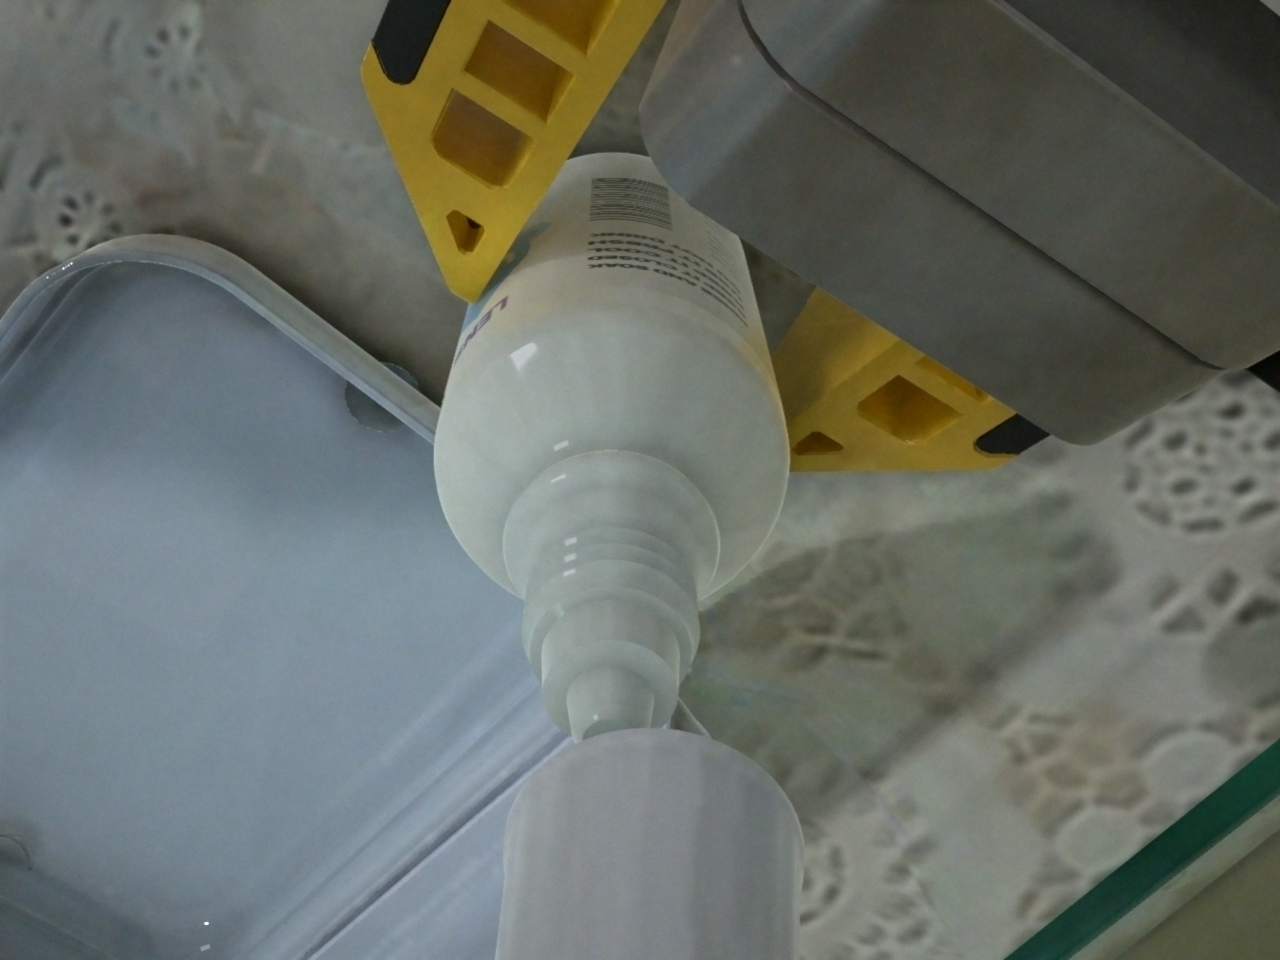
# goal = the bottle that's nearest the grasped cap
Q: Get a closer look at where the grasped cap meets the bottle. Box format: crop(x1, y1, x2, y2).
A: crop(450, 500, 910, 960)
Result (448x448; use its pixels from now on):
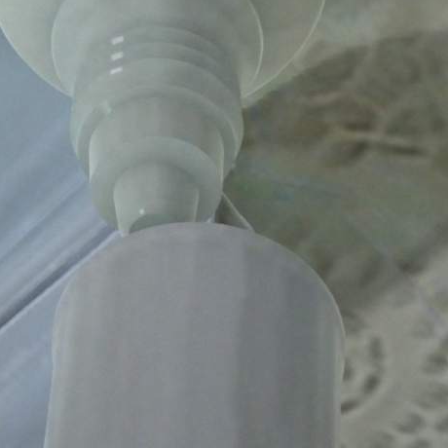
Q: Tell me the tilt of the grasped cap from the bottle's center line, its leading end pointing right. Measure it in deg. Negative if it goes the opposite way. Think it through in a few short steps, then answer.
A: Leading end at (198, 340)
10 mm back along its center line: (193, 424)
If it were straight, that would be at (199, 435)
The difference has a component of 6.9 px left
At about 12.81 px/mm, that's 6.9 / 12.81 = 0.5 mm
Its tail end leans asin(0.5 / 10) = 3° that way, so its leading end points right
Final answer: +3
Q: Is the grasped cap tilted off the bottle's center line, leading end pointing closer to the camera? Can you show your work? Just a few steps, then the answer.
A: Leading end at (198, 340)
10 mm back along its center line: (193, 424)
If it were straight, that would be at (199, 435)
The difference has a component of 9.4 px closer to the camera
At about 8.96 px/mm, that's 9.4 / 8.96 = 1.0 mm
Its tail end leans asin(1.0 / 10) = 6° that way, so its leading end points farther from the camera
Final answer: no
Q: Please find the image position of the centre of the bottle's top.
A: (155, 234)
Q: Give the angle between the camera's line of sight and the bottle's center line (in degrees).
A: 41 degrees
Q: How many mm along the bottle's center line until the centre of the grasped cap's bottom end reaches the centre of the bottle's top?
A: 11.4 mm
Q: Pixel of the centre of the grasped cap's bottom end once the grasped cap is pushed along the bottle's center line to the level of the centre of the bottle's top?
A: (196, 250)
